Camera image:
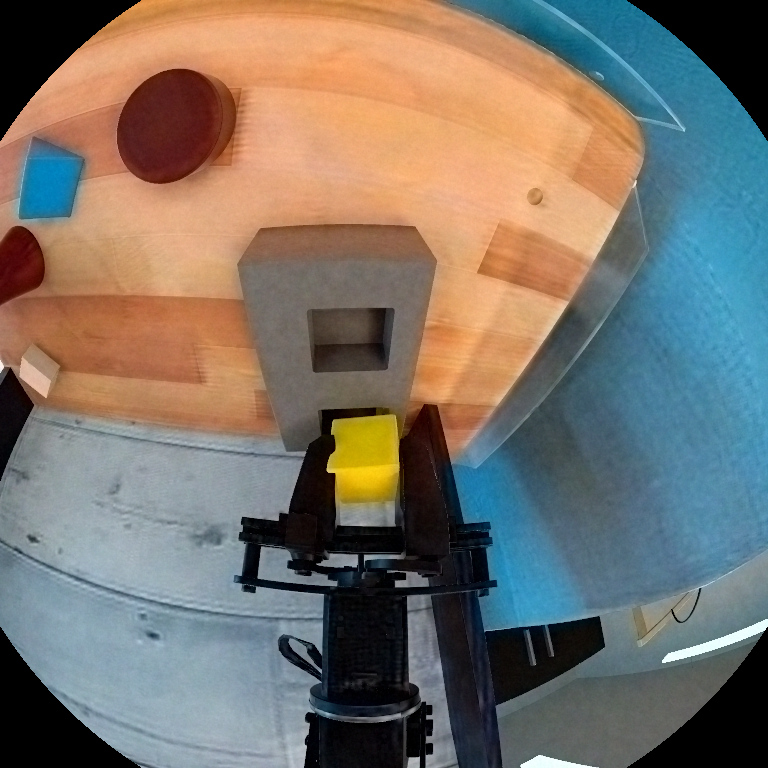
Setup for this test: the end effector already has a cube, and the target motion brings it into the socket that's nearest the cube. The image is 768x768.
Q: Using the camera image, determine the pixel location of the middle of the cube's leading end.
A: x=368, y=436
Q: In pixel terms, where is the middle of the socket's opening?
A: x=350, y=427
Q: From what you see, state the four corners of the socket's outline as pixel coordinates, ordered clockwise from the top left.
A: x=317, y=409, x=383, y=407, x=378, y=442, x=322, y=444
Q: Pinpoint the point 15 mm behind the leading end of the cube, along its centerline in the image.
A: x=367, y=462
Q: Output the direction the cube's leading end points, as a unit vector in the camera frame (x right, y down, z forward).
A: [-0.02, -0.64, 0.77]
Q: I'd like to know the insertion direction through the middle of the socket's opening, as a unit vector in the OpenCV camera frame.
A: [-0.12, -0.73, 0.67]
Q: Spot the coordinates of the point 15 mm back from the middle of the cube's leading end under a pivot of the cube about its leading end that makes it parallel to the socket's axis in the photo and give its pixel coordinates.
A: x=371, y=464
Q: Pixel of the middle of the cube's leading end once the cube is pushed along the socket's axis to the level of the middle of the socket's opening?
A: x=367, y=426
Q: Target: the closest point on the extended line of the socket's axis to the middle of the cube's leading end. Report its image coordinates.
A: x=351, y=437
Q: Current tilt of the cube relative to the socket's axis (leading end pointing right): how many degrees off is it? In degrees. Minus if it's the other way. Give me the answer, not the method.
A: 5.8
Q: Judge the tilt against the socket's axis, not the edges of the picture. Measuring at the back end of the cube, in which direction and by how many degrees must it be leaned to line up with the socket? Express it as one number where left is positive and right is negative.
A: -5.8°
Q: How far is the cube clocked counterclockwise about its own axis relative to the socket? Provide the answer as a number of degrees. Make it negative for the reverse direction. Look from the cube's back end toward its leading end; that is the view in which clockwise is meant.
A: 10.2
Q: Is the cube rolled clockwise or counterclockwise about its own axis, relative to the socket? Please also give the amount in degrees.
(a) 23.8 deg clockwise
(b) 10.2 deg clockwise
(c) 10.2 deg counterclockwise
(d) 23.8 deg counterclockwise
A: c
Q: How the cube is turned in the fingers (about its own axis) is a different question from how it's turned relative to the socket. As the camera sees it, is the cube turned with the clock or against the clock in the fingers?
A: against
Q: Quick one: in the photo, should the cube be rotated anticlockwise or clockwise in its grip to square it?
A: It should be rotated clockwise in its grip.
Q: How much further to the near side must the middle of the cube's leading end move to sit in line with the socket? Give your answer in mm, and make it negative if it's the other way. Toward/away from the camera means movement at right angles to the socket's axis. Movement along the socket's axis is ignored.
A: 0.7
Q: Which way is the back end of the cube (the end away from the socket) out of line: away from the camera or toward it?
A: Toward it
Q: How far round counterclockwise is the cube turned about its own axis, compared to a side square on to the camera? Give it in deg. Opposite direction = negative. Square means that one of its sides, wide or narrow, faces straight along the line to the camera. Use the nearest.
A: 9.0
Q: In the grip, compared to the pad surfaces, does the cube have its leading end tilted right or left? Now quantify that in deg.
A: 0.3 deg left
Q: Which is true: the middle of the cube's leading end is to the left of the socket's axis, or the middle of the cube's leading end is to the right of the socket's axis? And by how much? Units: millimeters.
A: 7.9 mm right
